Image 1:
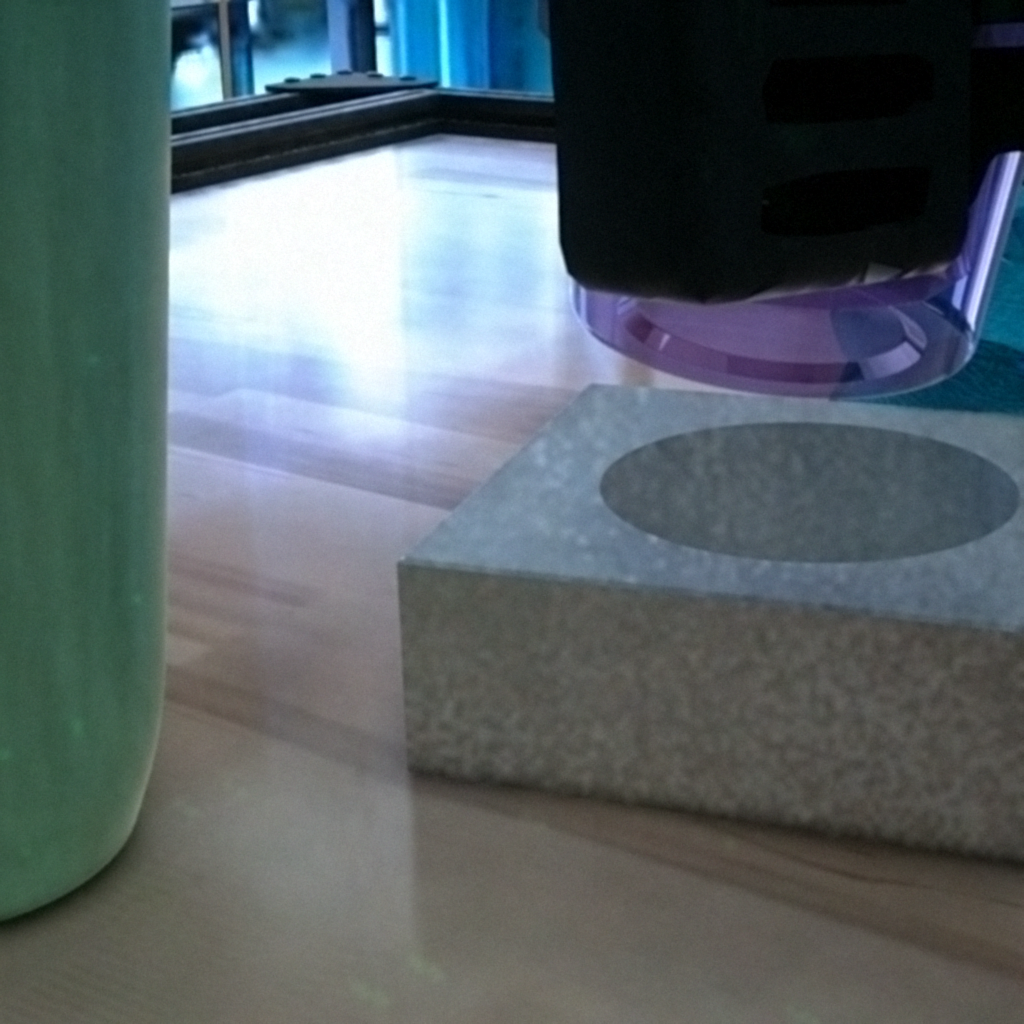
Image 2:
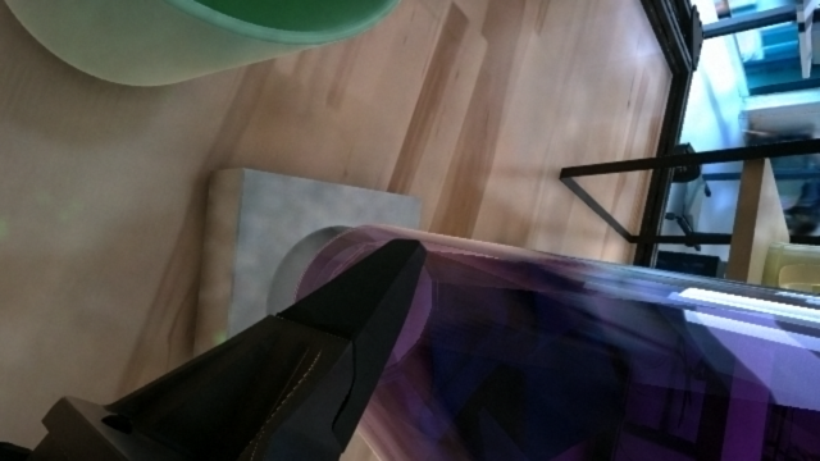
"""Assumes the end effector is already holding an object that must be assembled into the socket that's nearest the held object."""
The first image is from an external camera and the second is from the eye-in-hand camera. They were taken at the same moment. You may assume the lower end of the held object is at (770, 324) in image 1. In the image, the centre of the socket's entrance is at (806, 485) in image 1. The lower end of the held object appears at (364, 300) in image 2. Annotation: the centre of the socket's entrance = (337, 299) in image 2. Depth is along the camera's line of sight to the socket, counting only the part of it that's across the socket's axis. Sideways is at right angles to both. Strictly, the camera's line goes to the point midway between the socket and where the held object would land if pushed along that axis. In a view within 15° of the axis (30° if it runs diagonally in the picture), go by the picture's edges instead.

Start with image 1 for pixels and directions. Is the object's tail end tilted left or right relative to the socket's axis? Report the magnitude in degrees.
Right, 6 degrees
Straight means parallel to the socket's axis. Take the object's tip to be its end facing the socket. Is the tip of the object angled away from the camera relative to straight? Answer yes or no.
yes
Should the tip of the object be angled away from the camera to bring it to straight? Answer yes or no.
no
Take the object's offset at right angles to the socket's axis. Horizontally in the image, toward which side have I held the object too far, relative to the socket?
The left.
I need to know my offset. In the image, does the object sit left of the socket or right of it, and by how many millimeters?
Left of it, 6.3 mm
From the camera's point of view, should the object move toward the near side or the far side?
Toward the far side.
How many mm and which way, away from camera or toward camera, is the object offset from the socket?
5.3 mm toward the camera.
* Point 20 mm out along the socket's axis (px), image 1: (810, 365)
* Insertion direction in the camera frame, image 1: [0.03, 0.94, 0.35]
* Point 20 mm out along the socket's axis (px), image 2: (363, 308)
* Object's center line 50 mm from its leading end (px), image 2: (452, 352)
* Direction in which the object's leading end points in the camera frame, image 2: [-0.61, -0.19, 0.77]
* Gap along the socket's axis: 28.1 mm
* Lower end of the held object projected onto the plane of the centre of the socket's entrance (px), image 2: (326, 288)
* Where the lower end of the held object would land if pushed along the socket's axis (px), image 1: (766, 495)
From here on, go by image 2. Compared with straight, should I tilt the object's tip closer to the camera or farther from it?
Closer to the camera.
